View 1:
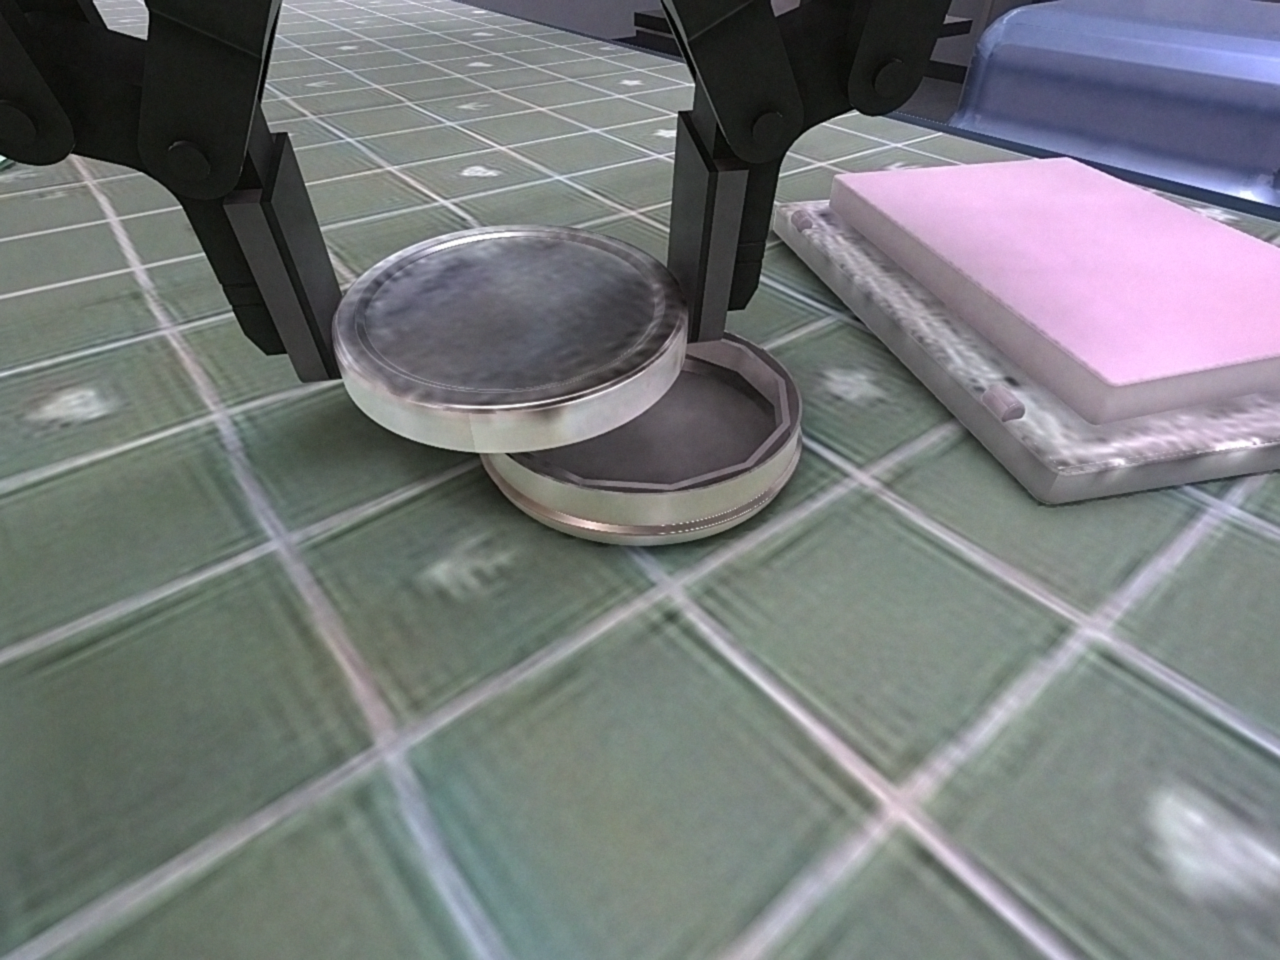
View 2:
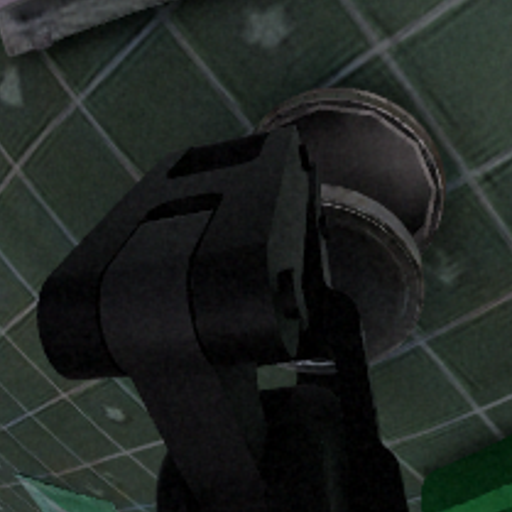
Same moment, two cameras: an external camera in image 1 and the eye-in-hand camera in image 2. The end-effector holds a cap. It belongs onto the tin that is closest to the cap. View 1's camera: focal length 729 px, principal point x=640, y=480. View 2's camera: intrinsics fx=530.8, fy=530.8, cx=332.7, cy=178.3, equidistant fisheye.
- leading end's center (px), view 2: x=315, y=280
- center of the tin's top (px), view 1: x=640, y=390
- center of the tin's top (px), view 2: x=336, y=200
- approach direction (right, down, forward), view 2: [0.15, -0.40, 0.91]
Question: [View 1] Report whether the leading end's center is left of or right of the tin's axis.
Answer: left
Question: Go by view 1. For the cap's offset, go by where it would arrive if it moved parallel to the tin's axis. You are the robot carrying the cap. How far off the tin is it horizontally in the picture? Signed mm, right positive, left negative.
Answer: -23.9 mm
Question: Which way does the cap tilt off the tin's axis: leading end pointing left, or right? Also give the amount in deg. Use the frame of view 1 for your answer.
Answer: right, 1°
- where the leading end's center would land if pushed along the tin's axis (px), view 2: x=320, y=266
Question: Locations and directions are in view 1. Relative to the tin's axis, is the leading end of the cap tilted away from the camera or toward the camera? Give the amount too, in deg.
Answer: away, 4°
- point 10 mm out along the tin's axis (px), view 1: x=641, y=346
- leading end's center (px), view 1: x=517, y=340
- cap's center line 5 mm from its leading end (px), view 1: x=515, y=318
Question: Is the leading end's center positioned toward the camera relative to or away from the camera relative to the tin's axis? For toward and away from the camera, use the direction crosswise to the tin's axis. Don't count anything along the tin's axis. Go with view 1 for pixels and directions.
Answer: away
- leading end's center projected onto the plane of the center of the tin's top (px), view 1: x=521, y=375
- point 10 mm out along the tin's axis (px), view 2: x=332, y=215
